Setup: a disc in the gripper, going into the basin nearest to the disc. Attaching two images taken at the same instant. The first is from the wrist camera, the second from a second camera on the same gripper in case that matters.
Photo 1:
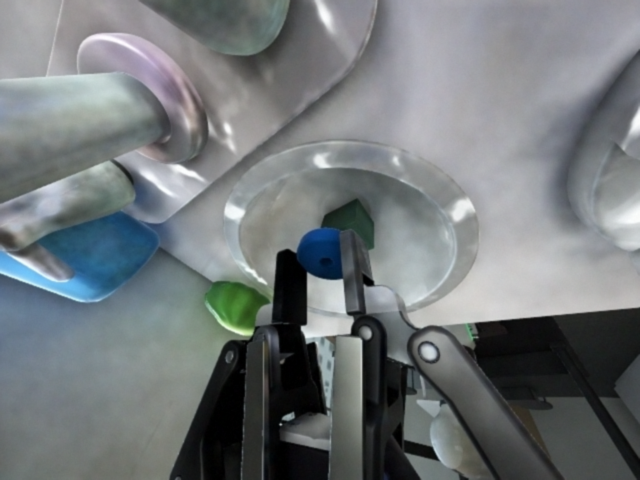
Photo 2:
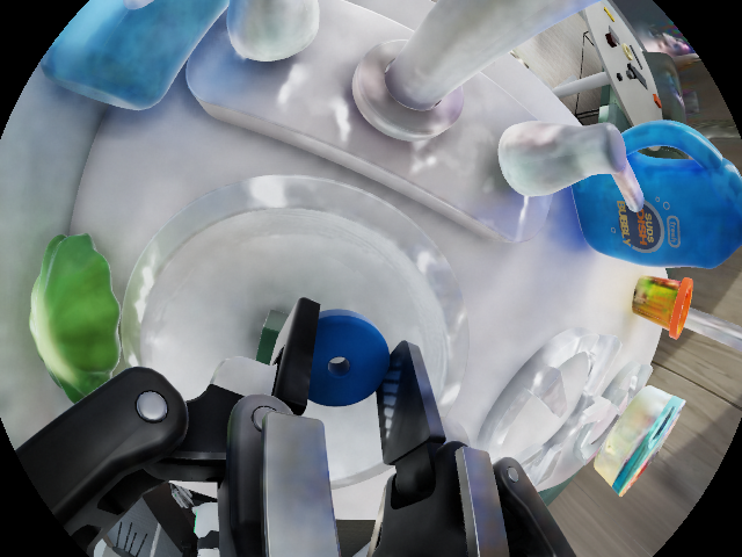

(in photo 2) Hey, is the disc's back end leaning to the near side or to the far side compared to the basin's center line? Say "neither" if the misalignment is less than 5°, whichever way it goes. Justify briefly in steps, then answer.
Leading end at [336, 353]
10 mm back along its center line: [339, 367]
If it were straight, that would be at [339, 367]
The difference has a component of 0.3 px to the near side
At about 2.55 px/mm, that's 0.3 / 2.55 = 0.1 mm
Its back end leans asin(0.1 / 10) = 1° that way, so its leading end points to the far side
So: neither

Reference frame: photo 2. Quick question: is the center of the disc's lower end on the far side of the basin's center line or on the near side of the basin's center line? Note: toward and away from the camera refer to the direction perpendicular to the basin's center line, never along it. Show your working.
Photo 2: leading end at [336, 353], basin at [292, 385]
Photo 1: leading end at [329, 249], basin at [338, 265]
Let g be the gap along the axis, d the offset away from photo 2's camera, and s the offset to the right in photo 2
s ≈ 18.1 mm
In photo 2 it looks -12.4 mm out along the axis: 0.57 g + 0.82 d - 0.11 s = -12.4
In photo 1 it looks -6.4 mm across the axis (right is positive): 0.84 d + 0.54 s = -6.4
Solving: g = 9.4 mm, d = -19.3 mm
So: near side
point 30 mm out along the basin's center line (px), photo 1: [333, 304]
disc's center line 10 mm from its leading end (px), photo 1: [326, 262]
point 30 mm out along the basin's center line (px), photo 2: [291, 435]
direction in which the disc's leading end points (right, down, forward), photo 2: [-0.21, -0.20, 0.96]
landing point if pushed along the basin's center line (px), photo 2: [333, 342]
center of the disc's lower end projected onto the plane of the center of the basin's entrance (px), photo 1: [331, 238]

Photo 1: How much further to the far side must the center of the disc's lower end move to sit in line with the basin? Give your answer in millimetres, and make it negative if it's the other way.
25.5

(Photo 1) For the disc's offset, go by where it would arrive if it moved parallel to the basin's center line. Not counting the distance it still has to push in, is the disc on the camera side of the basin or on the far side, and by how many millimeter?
On the camera side, 25.5 mm.
